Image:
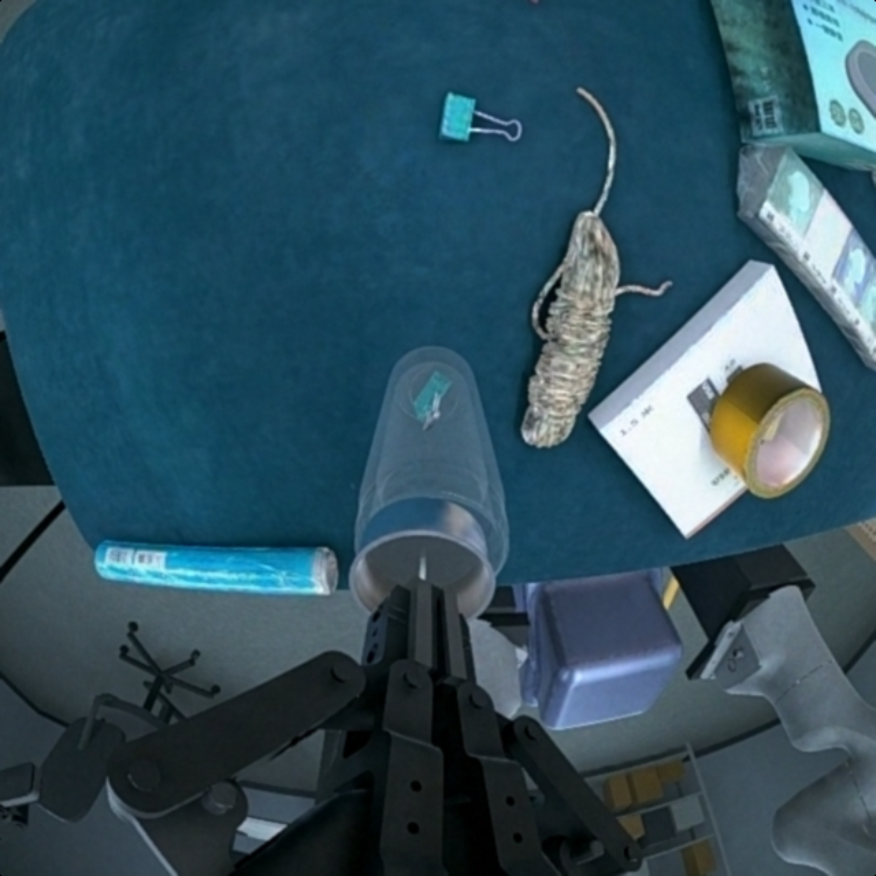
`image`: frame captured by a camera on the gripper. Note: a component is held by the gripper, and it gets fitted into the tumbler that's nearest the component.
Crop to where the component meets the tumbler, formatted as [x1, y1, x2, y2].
[300, 380, 590, 670]
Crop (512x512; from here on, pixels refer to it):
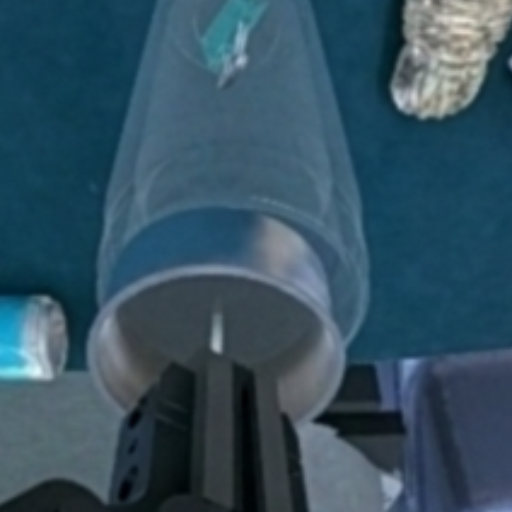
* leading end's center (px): [218, 298]
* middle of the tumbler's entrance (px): [233, 307]
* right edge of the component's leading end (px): [327, 299]
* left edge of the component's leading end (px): [109, 294]
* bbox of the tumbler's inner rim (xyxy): [113, 210, 353, 384]
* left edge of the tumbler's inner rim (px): [111, 304]
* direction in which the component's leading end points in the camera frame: [0.00, -0.42, 0.91]
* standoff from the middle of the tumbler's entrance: 2.8 mm
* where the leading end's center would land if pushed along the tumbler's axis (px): [218, 289]
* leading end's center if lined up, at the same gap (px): [233, 315]

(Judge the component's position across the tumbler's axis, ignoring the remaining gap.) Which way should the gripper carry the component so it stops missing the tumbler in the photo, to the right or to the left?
It should carry it to the right.

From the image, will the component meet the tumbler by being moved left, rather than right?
No

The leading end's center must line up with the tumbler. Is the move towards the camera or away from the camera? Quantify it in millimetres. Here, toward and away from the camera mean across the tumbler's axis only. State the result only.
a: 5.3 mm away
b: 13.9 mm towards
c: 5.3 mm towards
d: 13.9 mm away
a

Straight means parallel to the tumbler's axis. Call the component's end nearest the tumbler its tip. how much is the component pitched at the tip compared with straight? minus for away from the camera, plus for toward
-3°
